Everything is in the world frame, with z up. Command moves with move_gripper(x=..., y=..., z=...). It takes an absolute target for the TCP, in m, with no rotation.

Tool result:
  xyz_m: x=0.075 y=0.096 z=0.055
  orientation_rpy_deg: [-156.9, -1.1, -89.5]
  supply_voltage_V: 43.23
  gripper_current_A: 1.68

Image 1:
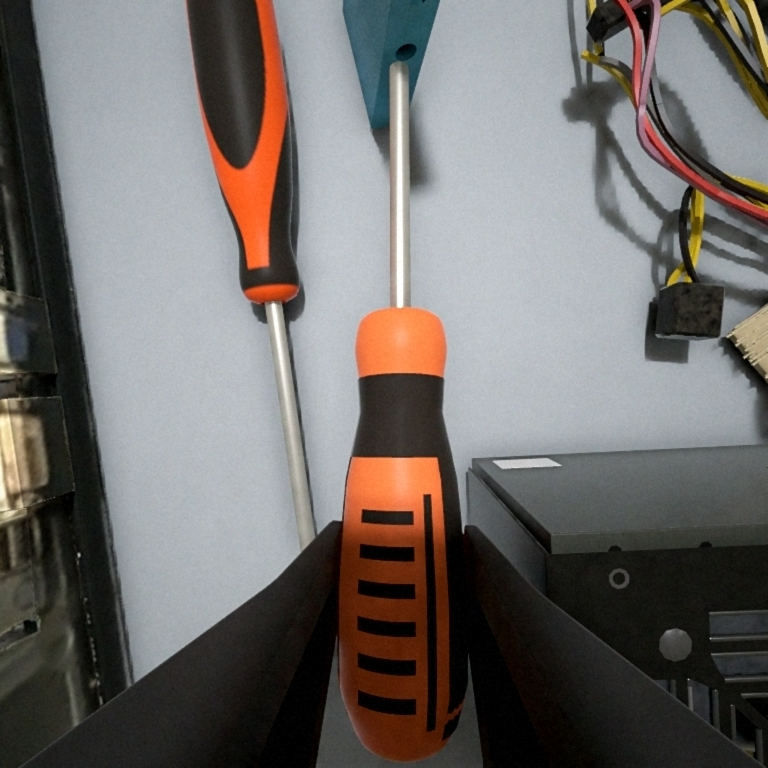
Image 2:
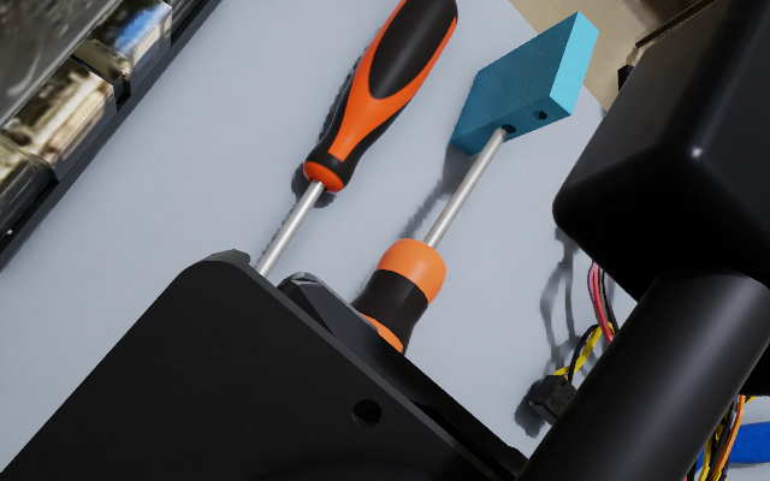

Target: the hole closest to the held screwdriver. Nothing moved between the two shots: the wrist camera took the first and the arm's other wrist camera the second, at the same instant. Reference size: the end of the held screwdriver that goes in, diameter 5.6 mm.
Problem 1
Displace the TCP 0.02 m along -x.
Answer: move_gripper(x=0.055, y=0.096, z=0.055)
